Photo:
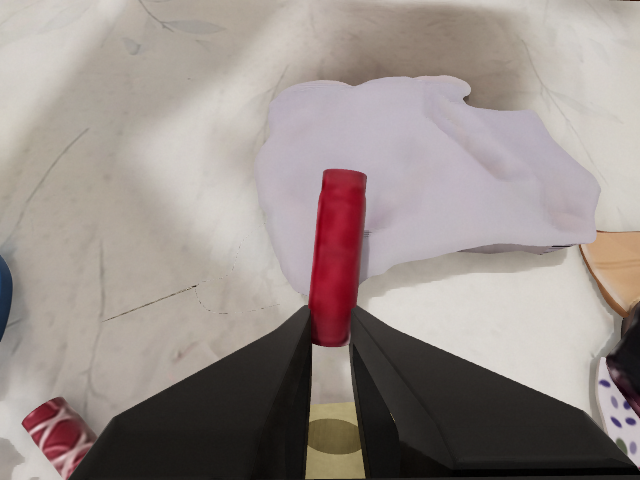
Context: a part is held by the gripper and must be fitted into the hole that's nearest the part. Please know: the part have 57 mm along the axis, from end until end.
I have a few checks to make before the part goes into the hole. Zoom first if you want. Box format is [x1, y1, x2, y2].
[120, 120, 470, 470]
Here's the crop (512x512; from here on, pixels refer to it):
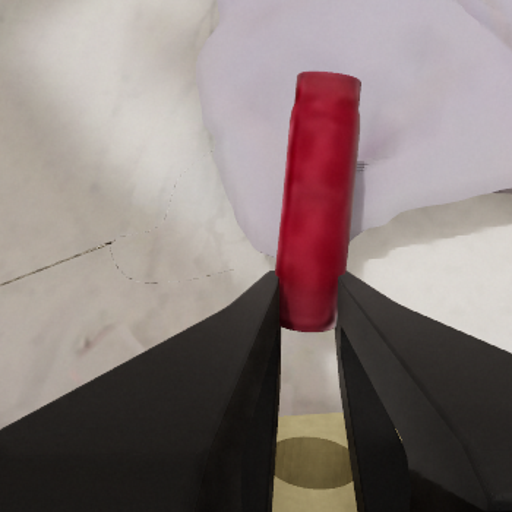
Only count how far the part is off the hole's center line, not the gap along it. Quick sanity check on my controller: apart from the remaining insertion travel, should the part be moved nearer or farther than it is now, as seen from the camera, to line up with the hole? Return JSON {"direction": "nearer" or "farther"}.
{"direction": "farther"}
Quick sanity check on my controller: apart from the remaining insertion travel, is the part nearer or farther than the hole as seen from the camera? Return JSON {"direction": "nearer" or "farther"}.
{"direction": "nearer"}
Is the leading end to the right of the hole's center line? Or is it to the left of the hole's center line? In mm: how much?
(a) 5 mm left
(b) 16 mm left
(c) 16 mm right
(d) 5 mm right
a
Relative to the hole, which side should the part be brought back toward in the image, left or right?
Right
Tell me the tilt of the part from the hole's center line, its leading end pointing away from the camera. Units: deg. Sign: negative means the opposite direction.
+3
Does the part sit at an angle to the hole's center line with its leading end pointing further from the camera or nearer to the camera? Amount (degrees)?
3° further
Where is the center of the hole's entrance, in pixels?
(312, 460)
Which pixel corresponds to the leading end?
(305, 322)
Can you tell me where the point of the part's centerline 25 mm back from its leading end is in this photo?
(315, 216)
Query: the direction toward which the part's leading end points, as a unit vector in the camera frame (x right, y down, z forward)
[-0.10, 1.00, 0.02]
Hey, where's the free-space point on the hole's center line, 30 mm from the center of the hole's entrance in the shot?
(325, 331)
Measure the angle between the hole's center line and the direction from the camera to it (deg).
60
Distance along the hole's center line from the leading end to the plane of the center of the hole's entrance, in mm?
32 mm
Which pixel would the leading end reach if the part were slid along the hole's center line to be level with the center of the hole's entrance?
(290, 462)
